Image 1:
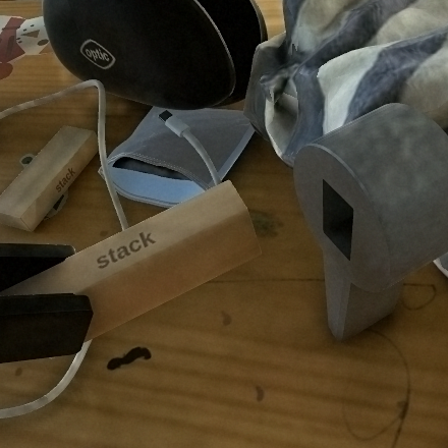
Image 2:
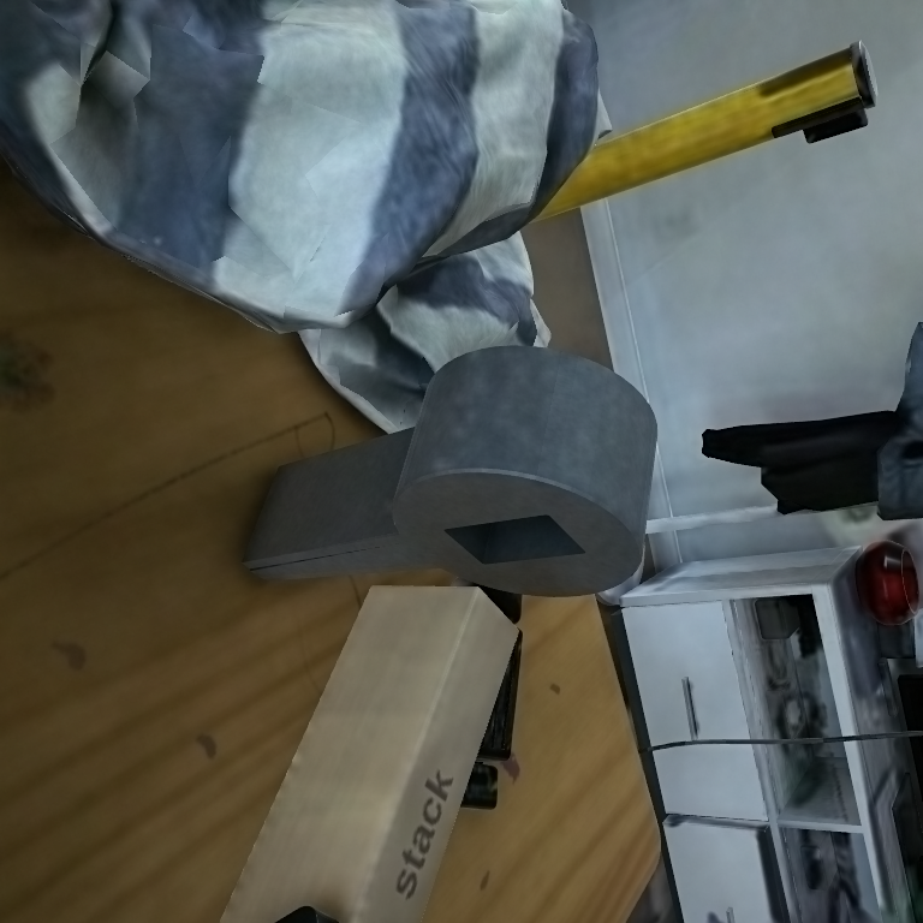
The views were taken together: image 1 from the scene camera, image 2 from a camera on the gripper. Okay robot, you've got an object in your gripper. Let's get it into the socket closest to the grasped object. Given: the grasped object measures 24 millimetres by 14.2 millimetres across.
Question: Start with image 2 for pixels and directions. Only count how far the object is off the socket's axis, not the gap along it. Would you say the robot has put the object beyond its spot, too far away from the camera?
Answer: No
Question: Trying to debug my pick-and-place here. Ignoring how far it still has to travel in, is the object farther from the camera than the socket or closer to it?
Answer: Closer
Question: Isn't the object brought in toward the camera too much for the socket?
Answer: Yes
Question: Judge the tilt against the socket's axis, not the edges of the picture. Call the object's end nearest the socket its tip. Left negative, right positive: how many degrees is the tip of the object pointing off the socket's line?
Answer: 7°
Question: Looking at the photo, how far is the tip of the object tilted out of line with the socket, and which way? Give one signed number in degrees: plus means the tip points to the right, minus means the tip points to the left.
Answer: 7°
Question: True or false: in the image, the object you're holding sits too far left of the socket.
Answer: True
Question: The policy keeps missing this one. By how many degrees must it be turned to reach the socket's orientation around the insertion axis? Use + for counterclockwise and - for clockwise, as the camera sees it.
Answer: 2°
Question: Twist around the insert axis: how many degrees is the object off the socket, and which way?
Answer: 2°, clockwise
